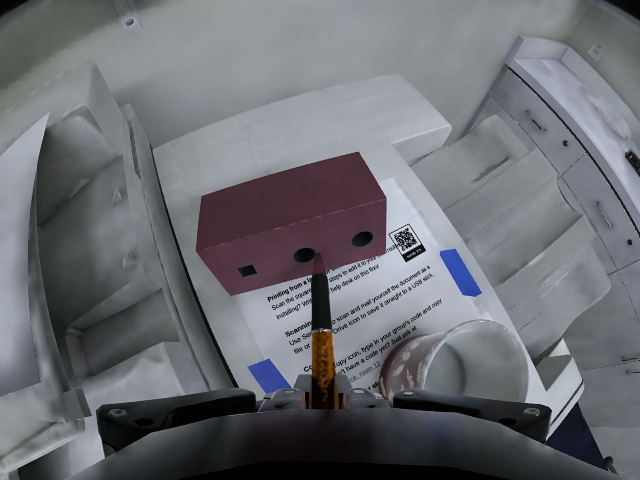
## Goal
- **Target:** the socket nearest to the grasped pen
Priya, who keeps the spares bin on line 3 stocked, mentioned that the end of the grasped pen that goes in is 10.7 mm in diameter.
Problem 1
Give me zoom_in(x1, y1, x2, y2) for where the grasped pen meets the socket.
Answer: zoom_in(240, 210, 340, 310)
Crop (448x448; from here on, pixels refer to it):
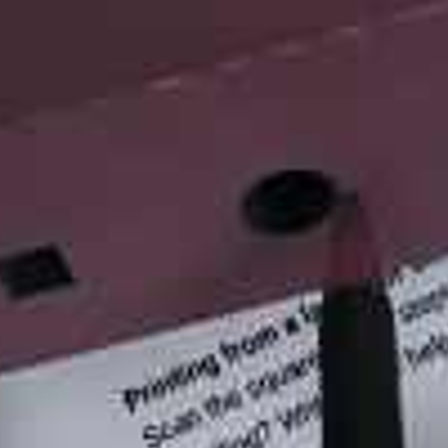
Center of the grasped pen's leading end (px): (351, 197)
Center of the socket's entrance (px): (289, 203)
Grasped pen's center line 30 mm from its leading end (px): (358, 377)
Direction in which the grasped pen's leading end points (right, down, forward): [-0.04, -0.76, 0.64]
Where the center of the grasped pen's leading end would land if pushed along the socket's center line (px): (345, 178)

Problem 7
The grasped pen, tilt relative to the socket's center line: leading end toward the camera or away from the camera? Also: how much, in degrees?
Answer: 0°

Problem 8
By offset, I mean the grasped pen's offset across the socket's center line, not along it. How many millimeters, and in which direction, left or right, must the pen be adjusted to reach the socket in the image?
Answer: 9 mm, left

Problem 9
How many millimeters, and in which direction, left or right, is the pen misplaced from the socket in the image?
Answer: 9 mm, right

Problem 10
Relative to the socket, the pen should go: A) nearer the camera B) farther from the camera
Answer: B

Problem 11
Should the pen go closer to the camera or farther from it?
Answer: Farther

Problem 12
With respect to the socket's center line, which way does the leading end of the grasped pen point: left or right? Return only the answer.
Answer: Right

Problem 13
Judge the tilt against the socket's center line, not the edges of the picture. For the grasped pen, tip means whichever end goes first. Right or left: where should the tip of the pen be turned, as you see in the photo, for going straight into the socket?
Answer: left
